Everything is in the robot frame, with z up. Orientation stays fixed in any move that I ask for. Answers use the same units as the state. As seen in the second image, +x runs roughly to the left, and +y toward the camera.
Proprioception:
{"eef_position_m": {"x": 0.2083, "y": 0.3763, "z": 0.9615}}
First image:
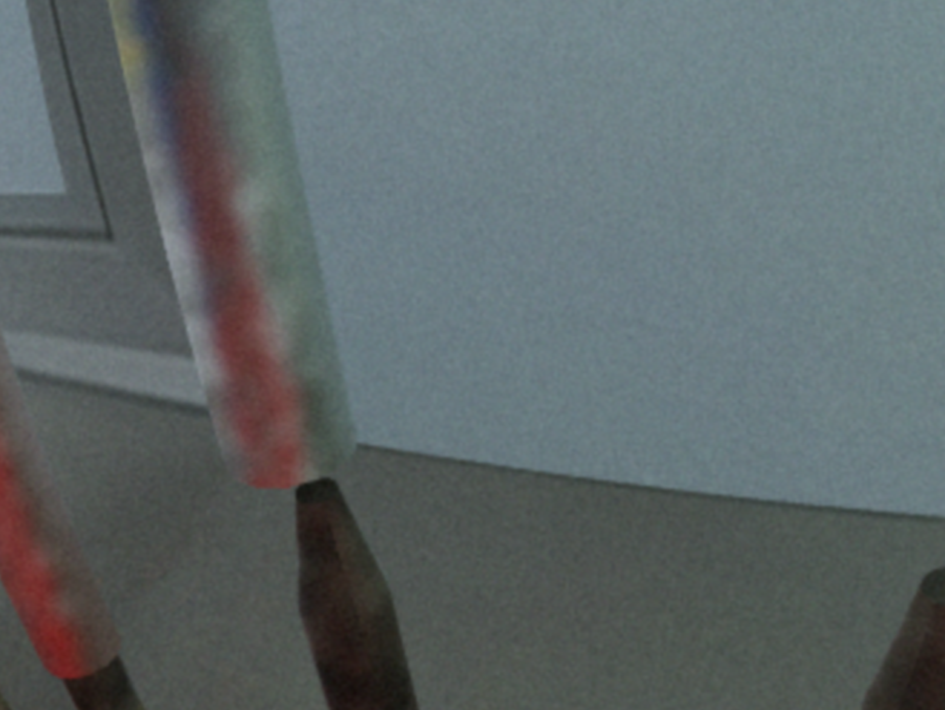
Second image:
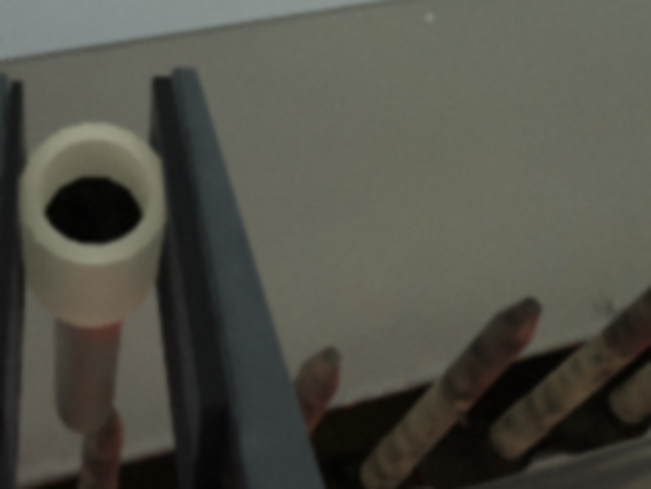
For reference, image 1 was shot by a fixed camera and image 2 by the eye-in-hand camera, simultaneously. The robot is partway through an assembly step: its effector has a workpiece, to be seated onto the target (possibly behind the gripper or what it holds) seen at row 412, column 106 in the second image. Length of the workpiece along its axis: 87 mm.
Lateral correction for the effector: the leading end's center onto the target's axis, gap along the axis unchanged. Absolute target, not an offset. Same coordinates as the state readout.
{"x": 0.2037, "y": 0.3780, "z": 0.9615}
